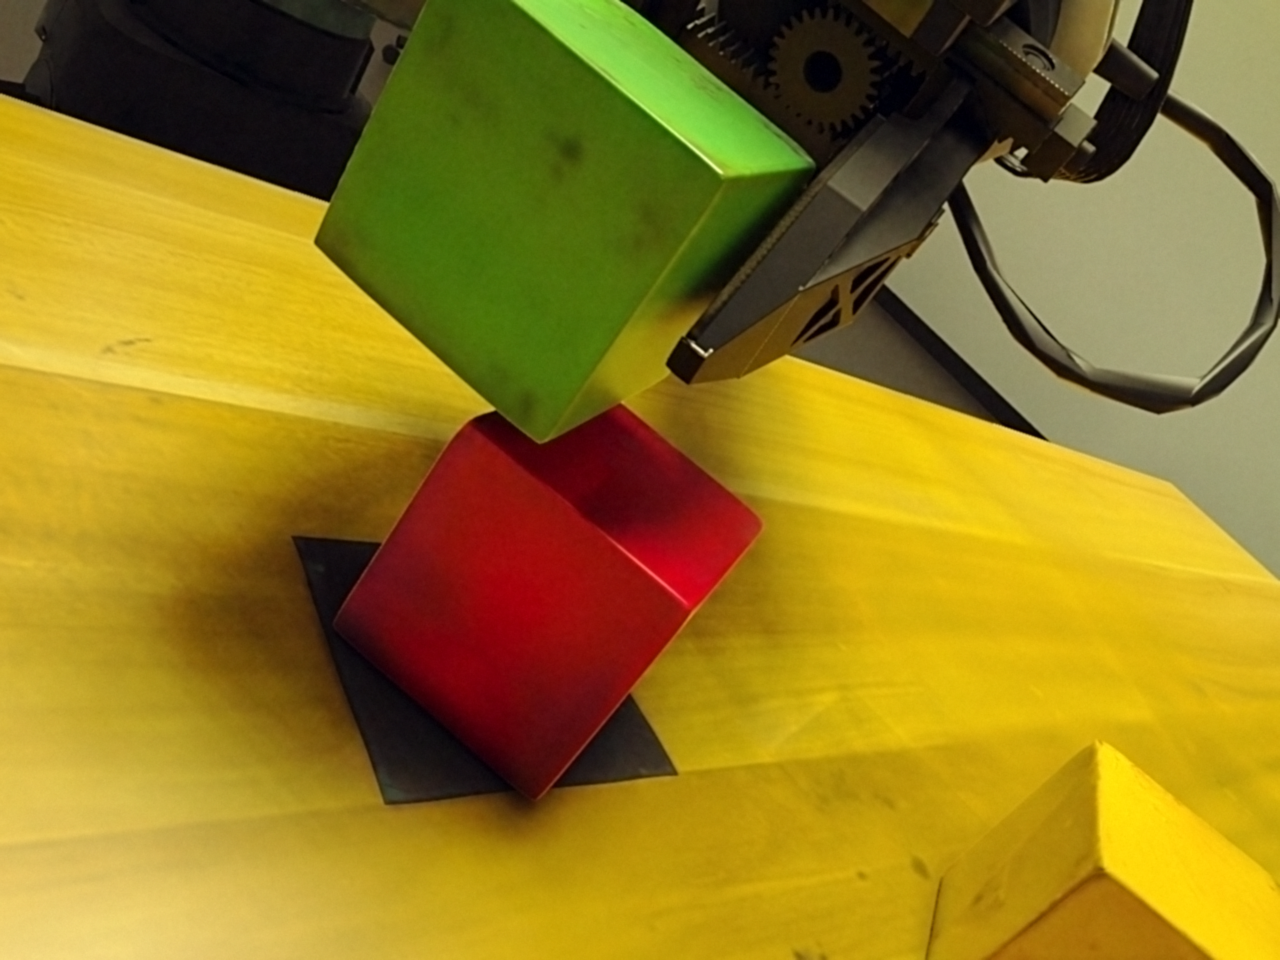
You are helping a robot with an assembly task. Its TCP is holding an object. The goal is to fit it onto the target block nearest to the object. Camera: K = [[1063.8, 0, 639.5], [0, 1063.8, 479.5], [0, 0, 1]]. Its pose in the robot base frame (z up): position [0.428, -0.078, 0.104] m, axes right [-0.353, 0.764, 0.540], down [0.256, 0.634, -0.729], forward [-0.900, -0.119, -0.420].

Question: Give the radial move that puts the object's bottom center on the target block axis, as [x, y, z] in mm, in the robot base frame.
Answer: [-5.0, 26.4, 0.0]
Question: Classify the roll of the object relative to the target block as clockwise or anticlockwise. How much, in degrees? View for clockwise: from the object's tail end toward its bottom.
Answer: Clockwise, 1°
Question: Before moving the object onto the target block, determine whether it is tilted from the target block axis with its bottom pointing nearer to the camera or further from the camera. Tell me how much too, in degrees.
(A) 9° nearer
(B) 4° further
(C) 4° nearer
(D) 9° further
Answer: B
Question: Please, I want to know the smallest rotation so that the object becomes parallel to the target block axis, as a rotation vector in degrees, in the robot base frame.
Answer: [1, -4, 0]
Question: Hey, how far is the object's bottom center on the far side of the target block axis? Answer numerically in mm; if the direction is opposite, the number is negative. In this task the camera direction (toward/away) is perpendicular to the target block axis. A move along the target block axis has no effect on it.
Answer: 1.4
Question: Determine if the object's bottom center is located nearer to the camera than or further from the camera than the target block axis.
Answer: Further
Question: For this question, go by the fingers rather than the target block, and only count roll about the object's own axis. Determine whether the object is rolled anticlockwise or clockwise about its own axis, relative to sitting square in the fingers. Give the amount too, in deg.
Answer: Clockwise, 3°
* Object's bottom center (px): (504, 318)
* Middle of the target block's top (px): (631, 472)
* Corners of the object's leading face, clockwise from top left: (306, 244), (478, 218), (666, 379), (537, 450)
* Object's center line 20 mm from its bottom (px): (576, 199)
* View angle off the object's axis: 64°
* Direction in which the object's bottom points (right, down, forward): [-0.53, 0.70, 0.48]
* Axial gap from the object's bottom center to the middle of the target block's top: 7.9 mm
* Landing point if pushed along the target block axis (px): (476, 363)
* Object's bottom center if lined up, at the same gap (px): (662, 431)
